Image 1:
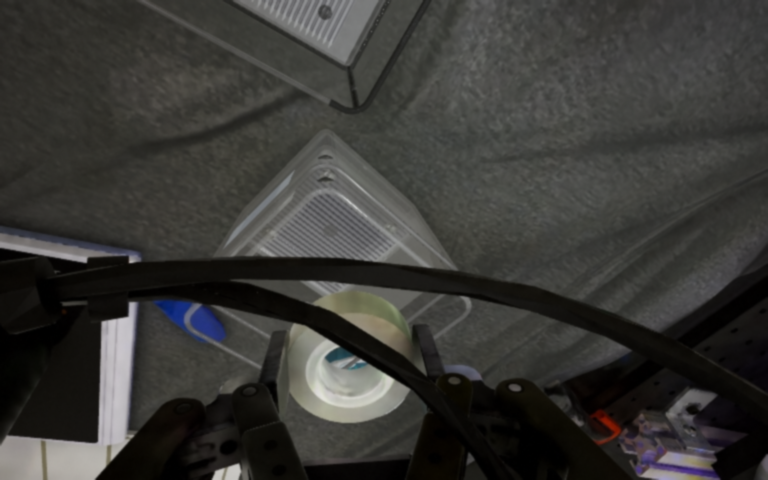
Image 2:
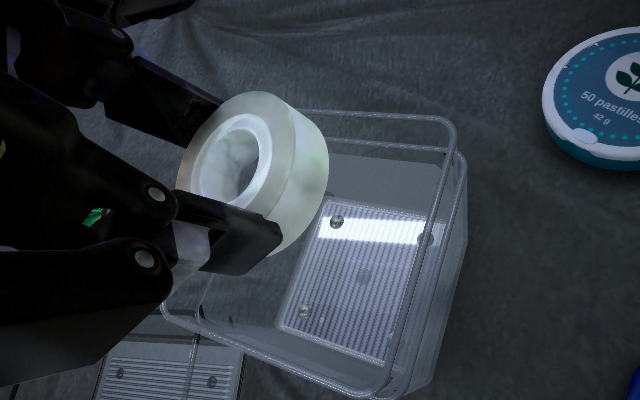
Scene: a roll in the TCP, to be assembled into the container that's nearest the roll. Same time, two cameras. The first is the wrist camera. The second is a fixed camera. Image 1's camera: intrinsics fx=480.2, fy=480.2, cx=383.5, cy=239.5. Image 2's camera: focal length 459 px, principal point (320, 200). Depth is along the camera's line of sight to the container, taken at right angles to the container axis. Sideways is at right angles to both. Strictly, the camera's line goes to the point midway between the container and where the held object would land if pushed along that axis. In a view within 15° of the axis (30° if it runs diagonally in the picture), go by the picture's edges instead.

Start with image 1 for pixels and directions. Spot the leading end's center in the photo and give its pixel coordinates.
(350, 345)
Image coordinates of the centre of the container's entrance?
(331, 316)
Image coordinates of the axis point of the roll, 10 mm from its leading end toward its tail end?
(351, 358)
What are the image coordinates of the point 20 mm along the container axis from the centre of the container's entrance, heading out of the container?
(332, 347)
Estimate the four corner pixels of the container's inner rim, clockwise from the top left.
(181, 324), (324, 186), (474, 308), (336, 408)
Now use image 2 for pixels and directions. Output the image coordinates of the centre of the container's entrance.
(297, 221)
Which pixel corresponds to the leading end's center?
(267, 183)
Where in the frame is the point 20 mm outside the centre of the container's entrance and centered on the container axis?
(270, 199)
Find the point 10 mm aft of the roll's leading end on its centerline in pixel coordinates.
(247, 174)
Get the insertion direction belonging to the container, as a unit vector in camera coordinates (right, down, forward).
[0.42, 0.42, 0.81]
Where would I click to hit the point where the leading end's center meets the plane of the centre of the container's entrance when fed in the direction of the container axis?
(291, 205)
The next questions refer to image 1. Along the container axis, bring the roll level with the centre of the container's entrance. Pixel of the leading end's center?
(348, 316)
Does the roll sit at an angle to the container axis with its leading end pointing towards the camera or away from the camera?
Away
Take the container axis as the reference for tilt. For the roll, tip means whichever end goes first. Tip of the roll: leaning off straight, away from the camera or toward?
Away
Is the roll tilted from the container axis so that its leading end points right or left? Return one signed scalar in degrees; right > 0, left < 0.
1
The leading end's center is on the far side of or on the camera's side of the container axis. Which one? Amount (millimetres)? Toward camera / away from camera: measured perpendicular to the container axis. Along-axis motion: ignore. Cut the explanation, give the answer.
1 mm to the far side
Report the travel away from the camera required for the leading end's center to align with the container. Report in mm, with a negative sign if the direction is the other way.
-1
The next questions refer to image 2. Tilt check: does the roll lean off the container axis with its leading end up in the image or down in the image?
Up
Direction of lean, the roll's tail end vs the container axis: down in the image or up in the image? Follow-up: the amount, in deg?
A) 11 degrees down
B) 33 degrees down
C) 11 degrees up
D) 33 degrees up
A
